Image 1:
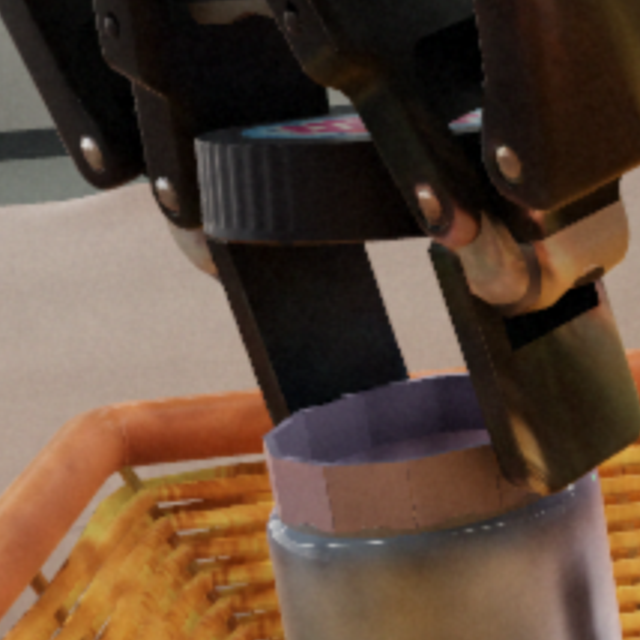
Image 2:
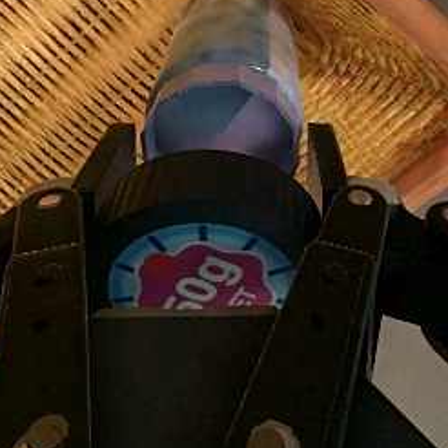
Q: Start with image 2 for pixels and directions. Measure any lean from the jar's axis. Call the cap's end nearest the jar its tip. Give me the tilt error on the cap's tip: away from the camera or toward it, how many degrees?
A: Toward the camera, 4.6°
